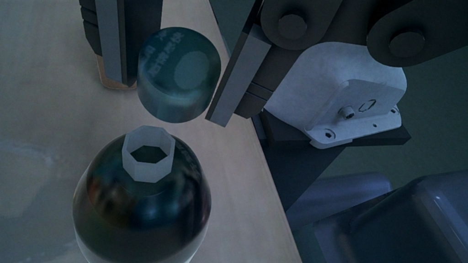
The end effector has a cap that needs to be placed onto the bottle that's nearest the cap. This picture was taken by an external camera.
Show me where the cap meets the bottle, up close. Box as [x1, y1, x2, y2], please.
[80, 0, 270, 190]
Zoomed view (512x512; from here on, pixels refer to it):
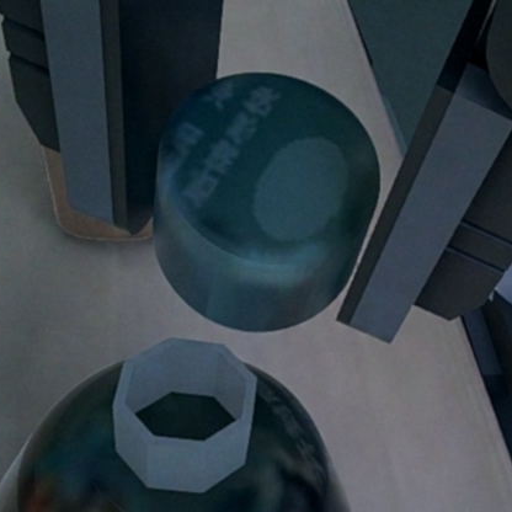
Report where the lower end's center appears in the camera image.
(258, 241)
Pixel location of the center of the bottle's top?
(187, 391)
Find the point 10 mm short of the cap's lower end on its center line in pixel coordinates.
(267, 192)
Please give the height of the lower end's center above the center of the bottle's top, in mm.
28.1
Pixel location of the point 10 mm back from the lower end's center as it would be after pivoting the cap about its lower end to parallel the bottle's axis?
(267, 174)
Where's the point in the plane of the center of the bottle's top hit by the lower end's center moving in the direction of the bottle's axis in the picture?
(239, 381)
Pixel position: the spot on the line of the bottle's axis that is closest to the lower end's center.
(194, 247)
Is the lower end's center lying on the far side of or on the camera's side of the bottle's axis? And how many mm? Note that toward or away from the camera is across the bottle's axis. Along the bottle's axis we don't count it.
2.3 mm to the far side
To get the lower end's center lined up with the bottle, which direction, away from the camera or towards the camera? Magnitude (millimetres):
2.3 mm towards
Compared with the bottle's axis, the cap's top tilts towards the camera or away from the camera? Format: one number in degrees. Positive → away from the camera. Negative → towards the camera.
-15
